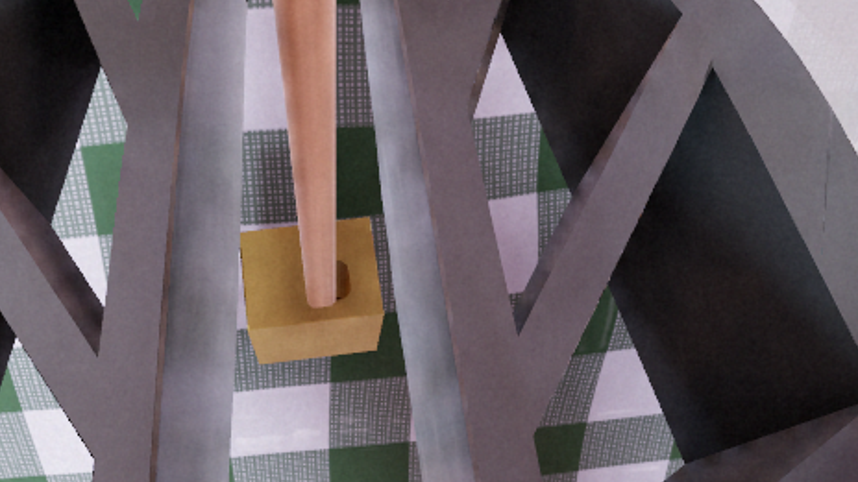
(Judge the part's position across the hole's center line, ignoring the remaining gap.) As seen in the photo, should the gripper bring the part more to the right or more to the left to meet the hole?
It should bring it more to the right.
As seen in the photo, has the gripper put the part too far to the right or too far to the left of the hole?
It has put it too far to the left.
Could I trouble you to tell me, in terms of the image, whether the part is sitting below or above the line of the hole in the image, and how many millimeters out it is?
Below, 3.7 mm
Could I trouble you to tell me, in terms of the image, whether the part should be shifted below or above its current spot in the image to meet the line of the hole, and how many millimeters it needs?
Above, 3.7 mm
